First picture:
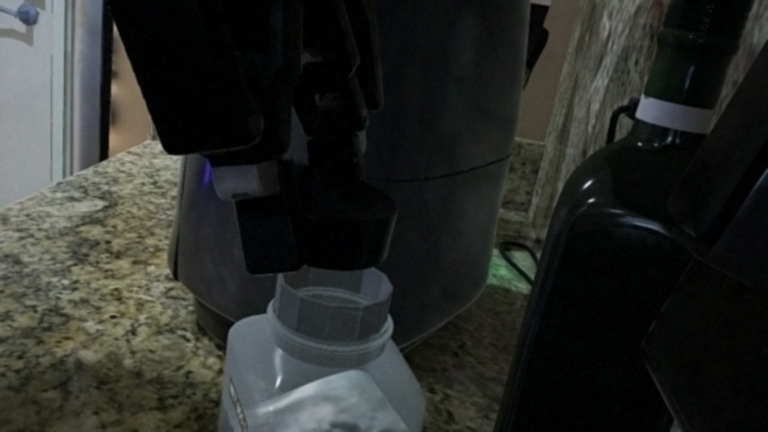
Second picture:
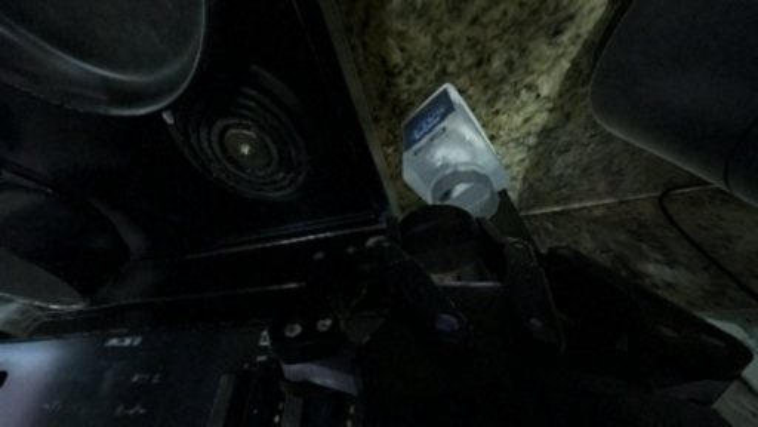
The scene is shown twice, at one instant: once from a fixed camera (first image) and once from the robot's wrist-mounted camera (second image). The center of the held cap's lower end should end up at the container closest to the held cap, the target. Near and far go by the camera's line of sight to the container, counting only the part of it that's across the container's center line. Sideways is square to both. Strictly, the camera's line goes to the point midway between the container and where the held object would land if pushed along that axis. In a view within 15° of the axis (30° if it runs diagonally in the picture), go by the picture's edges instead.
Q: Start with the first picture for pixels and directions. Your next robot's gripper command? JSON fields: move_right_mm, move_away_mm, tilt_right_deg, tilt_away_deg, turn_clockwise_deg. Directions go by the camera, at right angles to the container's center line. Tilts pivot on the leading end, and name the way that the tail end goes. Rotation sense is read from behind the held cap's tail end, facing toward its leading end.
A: {"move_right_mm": 10.6, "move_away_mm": 24.3, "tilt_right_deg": -5, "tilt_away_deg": 1, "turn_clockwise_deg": 0}

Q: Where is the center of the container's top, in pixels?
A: (336,278)

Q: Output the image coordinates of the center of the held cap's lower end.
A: (315,236)

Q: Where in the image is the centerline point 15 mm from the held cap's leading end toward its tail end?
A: (324,200)

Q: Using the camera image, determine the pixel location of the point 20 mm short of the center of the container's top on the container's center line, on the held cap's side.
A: (343,235)

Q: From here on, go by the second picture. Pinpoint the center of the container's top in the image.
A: (465,207)

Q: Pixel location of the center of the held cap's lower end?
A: (435,231)

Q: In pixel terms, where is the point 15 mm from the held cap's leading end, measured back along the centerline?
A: (438,249)

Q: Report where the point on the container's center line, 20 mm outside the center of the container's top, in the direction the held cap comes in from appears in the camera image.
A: (471,225)

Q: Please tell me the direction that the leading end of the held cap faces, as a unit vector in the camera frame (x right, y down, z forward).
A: [0.05, -0.74, 0.68]

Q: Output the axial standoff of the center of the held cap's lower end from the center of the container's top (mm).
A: 27 mm

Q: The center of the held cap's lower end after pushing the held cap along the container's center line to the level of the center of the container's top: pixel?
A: (431,205)

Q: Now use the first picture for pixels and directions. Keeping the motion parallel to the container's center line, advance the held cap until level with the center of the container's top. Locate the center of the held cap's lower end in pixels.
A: (306,301)
